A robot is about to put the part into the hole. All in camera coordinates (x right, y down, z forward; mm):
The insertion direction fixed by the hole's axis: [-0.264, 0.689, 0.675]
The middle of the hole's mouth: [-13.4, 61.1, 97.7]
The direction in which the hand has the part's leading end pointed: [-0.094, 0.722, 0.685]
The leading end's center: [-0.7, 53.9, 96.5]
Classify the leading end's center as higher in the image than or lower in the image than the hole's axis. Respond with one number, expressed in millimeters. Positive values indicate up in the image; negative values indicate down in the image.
+4.1
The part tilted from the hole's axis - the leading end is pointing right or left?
Right
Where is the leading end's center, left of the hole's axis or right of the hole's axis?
Right
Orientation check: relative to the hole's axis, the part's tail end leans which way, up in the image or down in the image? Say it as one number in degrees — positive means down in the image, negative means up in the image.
-1
